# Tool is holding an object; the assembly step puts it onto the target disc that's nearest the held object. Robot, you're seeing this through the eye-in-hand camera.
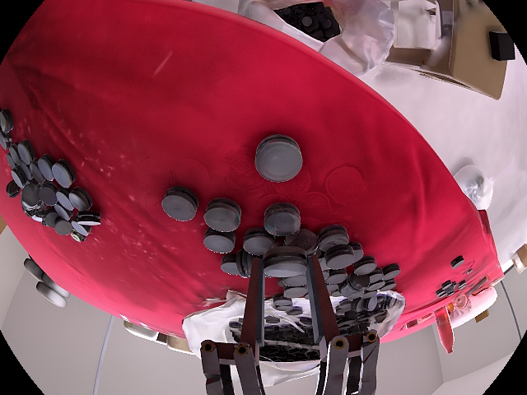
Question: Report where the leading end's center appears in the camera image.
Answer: (284, 255)
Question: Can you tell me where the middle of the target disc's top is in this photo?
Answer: (282, 225)
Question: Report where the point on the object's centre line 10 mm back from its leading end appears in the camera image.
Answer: (285, 267)
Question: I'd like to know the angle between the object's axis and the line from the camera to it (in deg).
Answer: 67°
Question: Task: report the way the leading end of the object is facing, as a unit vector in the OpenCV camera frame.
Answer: [0.00, -0.77, 0.64]
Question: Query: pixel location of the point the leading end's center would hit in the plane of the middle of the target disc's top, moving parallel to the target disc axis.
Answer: (283, 221)
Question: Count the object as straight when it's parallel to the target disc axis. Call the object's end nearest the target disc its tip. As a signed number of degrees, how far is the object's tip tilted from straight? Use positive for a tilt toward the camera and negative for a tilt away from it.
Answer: +9°
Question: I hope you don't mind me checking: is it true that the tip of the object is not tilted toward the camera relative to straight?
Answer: No
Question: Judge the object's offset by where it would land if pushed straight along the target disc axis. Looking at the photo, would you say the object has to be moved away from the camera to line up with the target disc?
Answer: Yes
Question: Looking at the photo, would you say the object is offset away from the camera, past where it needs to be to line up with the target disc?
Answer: No
